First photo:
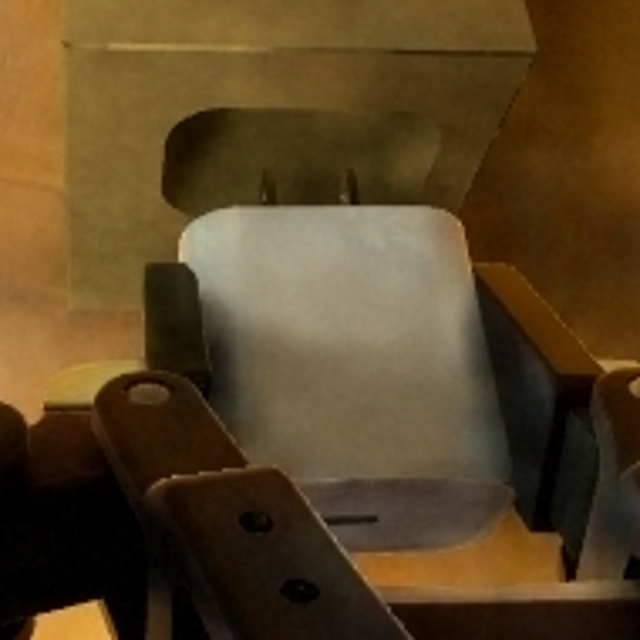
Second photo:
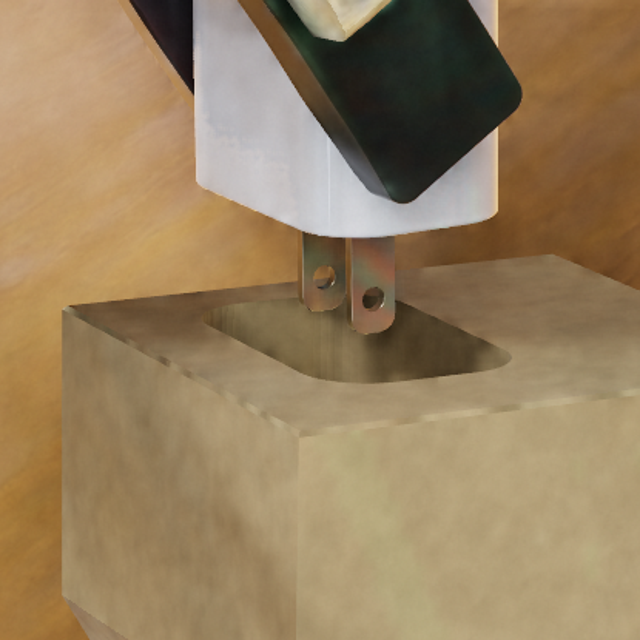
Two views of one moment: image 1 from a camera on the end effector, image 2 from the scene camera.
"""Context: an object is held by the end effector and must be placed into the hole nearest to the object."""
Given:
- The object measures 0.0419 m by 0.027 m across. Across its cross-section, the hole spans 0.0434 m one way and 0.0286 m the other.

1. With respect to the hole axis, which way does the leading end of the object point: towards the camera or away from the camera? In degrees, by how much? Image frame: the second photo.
Away, 1 degree

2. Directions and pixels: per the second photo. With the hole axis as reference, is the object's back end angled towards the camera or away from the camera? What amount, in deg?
Towards, 1 degree

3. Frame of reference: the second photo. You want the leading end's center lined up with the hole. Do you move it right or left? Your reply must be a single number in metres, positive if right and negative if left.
0.0011

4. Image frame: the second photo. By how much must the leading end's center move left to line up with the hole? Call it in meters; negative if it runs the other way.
-0.0011

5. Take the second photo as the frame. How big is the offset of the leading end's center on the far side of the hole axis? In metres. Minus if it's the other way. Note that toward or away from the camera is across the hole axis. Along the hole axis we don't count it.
0.0006

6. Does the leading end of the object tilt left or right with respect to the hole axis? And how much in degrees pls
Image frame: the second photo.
Right, 1 degree

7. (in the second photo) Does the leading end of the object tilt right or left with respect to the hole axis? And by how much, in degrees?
Right, 1 degree

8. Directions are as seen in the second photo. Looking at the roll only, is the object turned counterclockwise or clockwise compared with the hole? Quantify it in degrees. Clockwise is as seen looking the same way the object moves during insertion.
Counterclockwise, 2 degrees
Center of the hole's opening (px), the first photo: (297, 167)
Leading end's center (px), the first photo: (306, 175)
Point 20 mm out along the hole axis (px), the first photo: (310, 273)
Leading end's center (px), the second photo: (346, 320)
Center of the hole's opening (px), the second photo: (354, 337)
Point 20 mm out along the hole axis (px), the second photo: (357, 182)
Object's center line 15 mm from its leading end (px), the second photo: (345, 205)
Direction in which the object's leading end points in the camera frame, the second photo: [0.00, 0.96, 0.27]
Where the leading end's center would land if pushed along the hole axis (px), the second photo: (346, 335)
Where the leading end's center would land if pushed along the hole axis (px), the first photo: (305, 165)
